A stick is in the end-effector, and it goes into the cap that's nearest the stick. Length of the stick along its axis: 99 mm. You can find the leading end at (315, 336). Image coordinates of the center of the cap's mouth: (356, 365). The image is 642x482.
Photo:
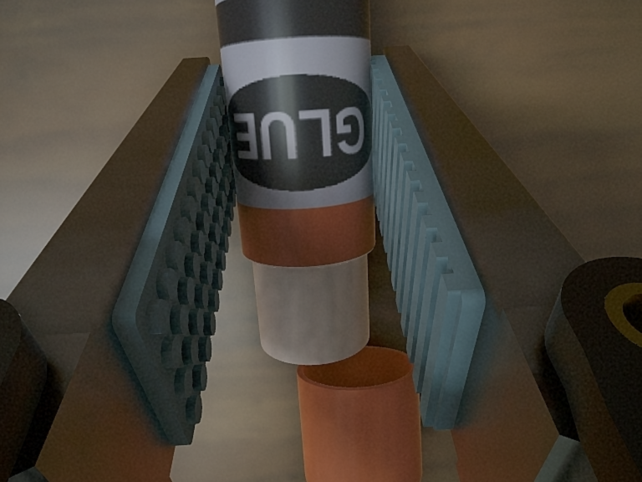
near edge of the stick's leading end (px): (314, 365)
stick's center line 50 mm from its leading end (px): (298, 86)
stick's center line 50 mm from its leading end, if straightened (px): (298, 93)
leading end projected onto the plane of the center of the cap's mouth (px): (317, 370)
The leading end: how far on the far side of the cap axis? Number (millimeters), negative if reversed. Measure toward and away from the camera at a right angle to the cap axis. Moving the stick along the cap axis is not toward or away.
-2.0
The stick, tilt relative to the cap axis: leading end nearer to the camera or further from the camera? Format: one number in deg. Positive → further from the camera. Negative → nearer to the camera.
+11
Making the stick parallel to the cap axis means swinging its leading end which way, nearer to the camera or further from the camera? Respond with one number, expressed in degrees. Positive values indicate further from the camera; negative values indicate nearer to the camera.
-11
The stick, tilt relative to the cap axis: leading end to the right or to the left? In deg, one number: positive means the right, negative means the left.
-1
